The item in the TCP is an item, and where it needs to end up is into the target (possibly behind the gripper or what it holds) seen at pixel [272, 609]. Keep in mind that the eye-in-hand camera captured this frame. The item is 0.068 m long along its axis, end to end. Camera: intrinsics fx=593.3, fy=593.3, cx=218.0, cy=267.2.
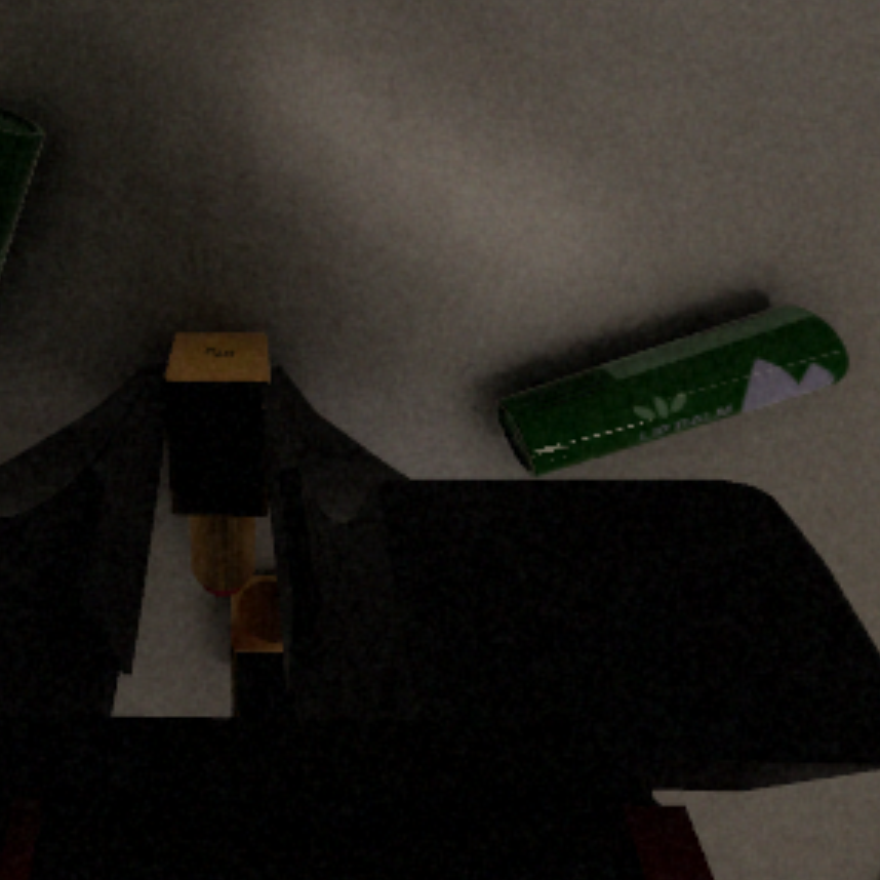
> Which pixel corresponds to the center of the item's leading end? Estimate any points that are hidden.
(223, 578)
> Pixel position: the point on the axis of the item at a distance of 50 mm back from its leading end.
(220, 420)
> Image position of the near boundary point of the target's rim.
(274, 642)
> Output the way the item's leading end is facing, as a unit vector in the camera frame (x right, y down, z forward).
[0.02, 0.94, 0.35]
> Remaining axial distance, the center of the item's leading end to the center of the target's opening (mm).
9.8 mm
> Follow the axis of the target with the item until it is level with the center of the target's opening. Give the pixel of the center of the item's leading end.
(224, 605)
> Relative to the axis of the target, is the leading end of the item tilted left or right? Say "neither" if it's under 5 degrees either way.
neither
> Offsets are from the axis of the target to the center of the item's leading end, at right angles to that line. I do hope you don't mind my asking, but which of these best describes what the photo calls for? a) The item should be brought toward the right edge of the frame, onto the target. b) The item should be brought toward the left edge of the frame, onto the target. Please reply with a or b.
a
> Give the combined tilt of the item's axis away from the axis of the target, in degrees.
1 degree
